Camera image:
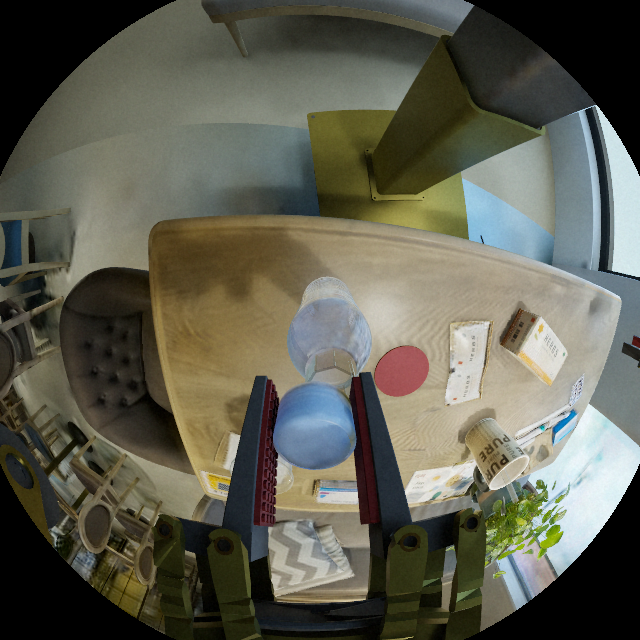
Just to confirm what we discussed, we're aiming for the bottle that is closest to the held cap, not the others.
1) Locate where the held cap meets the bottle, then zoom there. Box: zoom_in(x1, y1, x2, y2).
zoom_in(240, 330, 370, 460)
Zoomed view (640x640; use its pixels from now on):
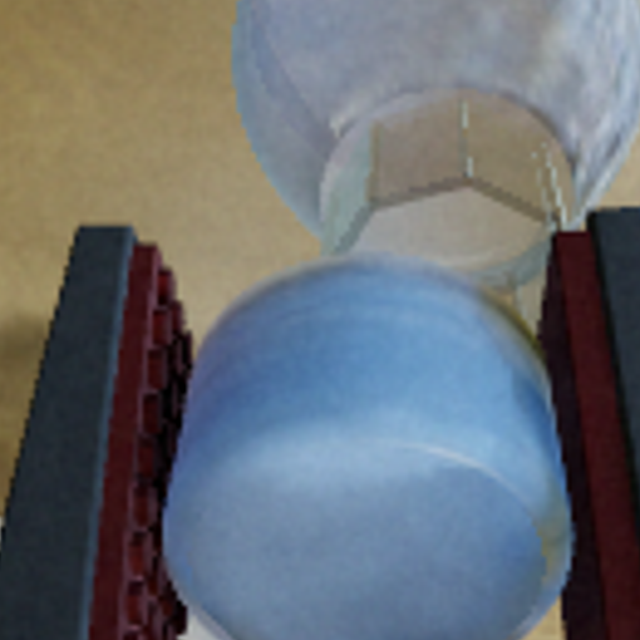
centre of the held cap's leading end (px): (370, 396)
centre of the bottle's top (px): (451, 292)
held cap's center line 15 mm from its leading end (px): (367, 510)
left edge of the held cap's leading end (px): (192, 394)
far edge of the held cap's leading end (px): (374, 522)
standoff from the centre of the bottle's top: 14.4 mm
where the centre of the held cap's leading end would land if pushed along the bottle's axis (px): (374, 308)
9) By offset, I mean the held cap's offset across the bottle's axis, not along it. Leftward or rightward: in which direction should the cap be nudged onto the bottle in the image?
Rightward
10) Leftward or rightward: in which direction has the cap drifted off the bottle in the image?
Leftward
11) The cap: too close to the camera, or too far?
Too far
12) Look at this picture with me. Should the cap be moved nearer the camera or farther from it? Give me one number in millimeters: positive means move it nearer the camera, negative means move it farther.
+1.9 mm
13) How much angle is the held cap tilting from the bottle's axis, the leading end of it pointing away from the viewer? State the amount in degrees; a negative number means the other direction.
0
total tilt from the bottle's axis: 1 deg
